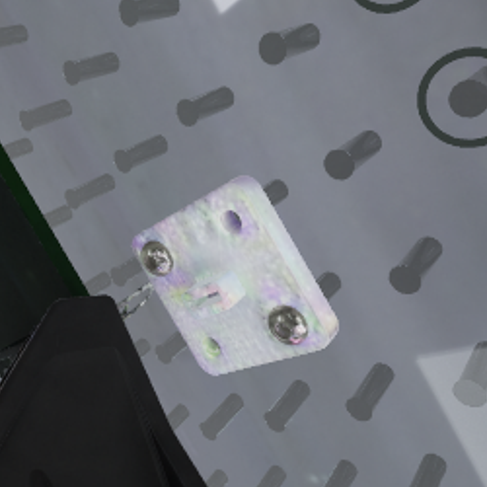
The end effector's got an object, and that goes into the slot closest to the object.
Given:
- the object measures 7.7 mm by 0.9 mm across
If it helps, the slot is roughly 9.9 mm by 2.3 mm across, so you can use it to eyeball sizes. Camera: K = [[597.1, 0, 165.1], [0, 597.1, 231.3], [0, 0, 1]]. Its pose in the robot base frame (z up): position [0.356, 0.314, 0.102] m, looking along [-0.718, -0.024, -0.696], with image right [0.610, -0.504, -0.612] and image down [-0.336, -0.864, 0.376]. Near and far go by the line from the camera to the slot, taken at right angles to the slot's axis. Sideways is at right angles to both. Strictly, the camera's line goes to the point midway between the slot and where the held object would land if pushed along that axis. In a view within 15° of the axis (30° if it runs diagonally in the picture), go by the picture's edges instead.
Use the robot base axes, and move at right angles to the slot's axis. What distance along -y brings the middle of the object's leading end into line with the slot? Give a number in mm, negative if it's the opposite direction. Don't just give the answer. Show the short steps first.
Move toward the bottom of the picture ≈ 8.8 mm, along [0.17, -0.99, 0.00]
Move to the far side ≈ -1.6 mm, along [-0.99, -0.17, 0.00]
y: 8.8 × -0.99 + -1.6 × -0.17 = -8.4 mm
Answer: 8.4

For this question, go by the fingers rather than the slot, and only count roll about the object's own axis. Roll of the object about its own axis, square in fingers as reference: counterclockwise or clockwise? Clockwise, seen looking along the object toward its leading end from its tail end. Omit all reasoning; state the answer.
counterclockwise

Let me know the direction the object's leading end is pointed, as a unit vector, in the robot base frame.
[-0.01, 0.00, -1.00]

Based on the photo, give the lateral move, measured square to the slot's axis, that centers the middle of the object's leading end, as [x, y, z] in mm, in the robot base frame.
[3.1, -8.4, 0.0]

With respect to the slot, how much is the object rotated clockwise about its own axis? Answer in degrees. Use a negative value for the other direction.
-30

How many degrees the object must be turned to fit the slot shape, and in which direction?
30° clockwise

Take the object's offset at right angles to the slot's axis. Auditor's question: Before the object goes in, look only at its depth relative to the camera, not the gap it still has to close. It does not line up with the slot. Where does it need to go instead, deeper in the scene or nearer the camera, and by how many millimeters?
Nearer the camera, 1.6 mm

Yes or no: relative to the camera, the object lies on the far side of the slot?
Yes

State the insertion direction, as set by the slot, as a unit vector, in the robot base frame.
[0.00, 0.00, -1.00]
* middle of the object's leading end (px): (151, 290)
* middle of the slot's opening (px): (204, 301)
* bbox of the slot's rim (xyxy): [187, 291, 222, 311]
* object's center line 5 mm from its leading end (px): (136, 300)
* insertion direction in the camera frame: [0.61, -0.38, 0.70]
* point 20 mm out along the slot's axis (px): (147, 348)
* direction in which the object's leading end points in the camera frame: [0.61, -0.37, 0.70]
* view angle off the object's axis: 50 degrees
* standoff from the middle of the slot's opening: 8.9 mm
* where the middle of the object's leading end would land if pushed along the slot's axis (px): (176, 272)
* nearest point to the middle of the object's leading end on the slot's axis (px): (180, 321)
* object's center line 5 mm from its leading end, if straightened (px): (136, 301)
